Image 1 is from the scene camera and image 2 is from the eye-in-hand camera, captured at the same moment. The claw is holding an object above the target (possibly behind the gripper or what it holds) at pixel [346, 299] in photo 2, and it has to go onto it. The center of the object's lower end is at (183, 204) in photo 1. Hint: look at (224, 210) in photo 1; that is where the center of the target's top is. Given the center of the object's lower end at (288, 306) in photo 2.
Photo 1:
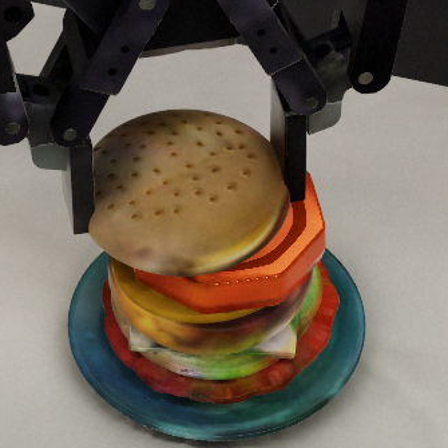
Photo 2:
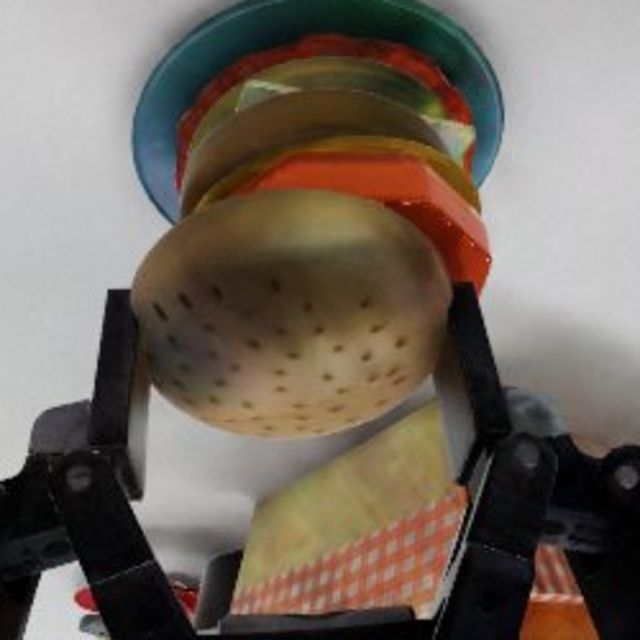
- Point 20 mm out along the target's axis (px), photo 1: (225, 166)
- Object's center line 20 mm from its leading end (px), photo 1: (182, 157)
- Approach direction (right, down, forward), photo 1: [0.00, 0.69, 0.72]
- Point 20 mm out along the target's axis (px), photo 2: (356, 377)
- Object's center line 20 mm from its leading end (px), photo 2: (293, 382)
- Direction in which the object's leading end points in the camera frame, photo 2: [-0.09, -0.69, 0.72]
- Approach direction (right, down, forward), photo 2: [-0.09, -0.74, 0.67]
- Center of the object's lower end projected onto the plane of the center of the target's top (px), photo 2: (287, 295)
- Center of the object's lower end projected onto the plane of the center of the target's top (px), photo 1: (182, 211)
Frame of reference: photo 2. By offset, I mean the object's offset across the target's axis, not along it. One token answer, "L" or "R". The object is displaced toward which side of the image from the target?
L
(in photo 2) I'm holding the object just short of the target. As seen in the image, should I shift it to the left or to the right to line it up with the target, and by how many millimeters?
To the right, 12.7 mm
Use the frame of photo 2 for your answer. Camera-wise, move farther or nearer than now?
Farther
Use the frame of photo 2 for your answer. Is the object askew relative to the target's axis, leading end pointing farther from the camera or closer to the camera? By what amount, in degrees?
Farther, 4 degrees
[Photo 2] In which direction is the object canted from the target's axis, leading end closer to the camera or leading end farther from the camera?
Farther
